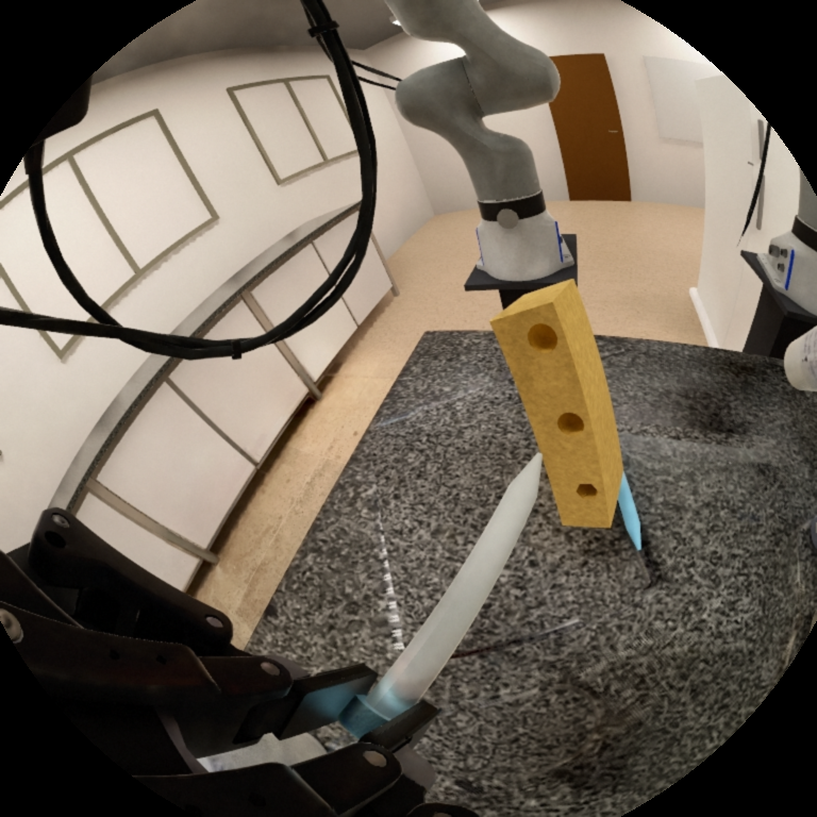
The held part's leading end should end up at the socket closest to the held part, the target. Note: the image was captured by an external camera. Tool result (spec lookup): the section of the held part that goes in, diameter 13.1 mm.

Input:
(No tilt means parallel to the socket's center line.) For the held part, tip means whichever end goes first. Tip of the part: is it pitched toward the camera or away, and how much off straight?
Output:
Toward, 6°
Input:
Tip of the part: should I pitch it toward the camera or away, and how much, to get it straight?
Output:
Away, 6°
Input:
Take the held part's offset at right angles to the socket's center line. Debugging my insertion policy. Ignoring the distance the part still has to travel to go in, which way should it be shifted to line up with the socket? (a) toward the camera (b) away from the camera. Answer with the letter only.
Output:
a
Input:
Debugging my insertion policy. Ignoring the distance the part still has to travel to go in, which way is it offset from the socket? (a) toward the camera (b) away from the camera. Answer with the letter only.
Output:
b
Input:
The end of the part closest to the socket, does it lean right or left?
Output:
It leans left.
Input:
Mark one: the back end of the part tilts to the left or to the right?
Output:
right
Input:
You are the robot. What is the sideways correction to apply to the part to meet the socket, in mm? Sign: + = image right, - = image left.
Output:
+8.1 mm
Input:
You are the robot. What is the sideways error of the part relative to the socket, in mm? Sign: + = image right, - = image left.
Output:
-8.1 mm
